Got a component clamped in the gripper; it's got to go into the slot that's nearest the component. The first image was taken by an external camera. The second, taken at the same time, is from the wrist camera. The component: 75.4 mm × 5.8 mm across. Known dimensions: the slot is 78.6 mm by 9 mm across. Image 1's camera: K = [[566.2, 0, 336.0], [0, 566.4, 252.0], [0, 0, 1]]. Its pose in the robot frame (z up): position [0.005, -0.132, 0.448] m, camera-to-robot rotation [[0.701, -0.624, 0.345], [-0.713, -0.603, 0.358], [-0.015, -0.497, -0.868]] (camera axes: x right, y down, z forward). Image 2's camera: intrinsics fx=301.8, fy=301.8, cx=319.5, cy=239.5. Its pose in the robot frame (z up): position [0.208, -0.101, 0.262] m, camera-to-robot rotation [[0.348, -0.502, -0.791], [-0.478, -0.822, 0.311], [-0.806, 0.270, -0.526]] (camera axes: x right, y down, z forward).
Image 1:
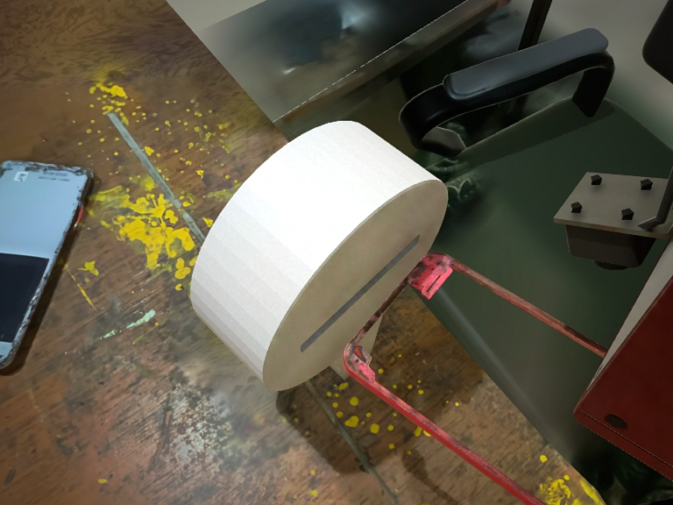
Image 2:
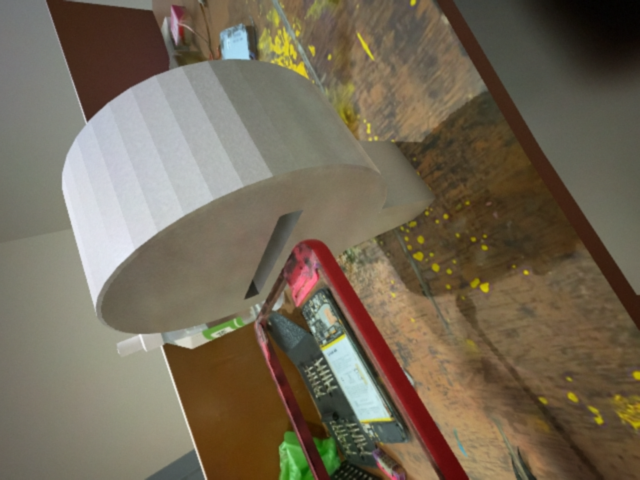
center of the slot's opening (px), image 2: (266, 264)
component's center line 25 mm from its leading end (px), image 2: (304, 343)
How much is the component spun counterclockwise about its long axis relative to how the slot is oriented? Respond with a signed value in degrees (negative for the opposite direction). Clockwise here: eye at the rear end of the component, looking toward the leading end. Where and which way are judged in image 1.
-5
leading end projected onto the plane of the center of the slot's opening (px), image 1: (367, 285)
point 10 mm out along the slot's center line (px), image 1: (379, 305)
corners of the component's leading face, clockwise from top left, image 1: (427, 250), (425, 257), (339, 357), (339, 351)
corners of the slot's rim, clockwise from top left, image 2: (280, 215), (303, 209), (259, 294), (243, 300)
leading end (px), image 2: (276, 286)
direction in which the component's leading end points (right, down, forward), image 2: [-0.47, -0.77, 0.43]
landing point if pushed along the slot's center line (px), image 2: (265, 263)
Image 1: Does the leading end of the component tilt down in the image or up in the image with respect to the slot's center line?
down
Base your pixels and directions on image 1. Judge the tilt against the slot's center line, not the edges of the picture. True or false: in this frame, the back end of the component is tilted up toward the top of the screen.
True
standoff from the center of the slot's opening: 11.3 mm
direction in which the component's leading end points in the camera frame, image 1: [-0.78, -0.50, 0.37]
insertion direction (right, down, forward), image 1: [-0.71, -0.60, 0.36]
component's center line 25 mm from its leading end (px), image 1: (433, 332)
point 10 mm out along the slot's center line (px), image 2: (276, 285)
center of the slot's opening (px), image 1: (363, 291)
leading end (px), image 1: (385, 301)
